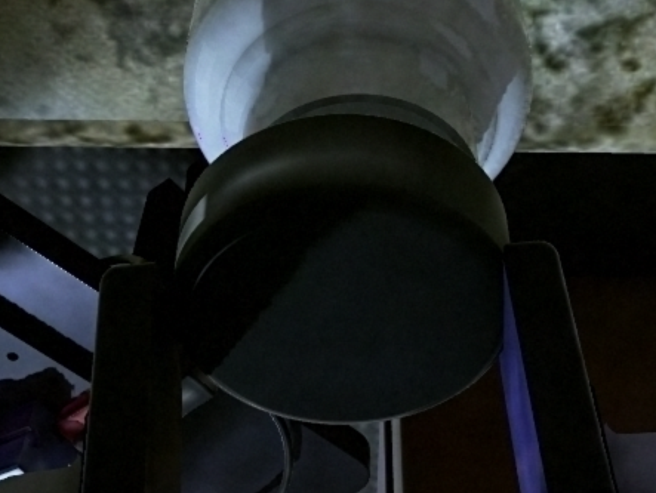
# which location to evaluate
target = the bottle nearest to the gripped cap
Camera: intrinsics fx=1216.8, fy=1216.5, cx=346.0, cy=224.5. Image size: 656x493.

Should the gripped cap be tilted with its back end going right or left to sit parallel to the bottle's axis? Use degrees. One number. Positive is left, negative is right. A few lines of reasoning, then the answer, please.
Leading end at [343, 239]
10 mm back along its center line: [344, 298]
If it were straight, that would be at [343, 294]
The difference has a component of 0.9 px right
At about 8.52 px/mm, that's 0.9 / 8.52 = 0.1 mm
Its back end leans asin(0.1 / 10) = 1° that way, so its leading end points left
Answer: 1
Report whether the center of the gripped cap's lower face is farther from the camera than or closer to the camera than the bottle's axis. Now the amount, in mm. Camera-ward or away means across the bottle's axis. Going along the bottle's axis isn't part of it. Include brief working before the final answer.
Leading end at [343, 239], bottle at [359, 196]
Gap along the axis ≈ 8.4 mm
Pushed straight on, it lands at [344, 197]
Its miss has a component of 0.4 px farther from the camera
Scale that way ≈ 6.12 px/mm
Offset = 0.4 / 6.12 = 0.1 mm
Answer: Farther, 0.1 mm
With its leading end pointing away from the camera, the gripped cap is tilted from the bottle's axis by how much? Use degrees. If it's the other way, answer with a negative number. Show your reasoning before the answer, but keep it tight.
If it were straight, the gripped cap would be seen about 40° from end-on
It's seen about 44° from end-on
Its back end leans 44 - 40 = 4° farther from the camera, so its leading end points closer to the camera
Answer: -4
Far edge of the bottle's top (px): [358, 288]
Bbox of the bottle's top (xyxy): [237, 93, 482, 287]
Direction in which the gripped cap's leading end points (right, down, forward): [-0.01, -0.69, 0.73]
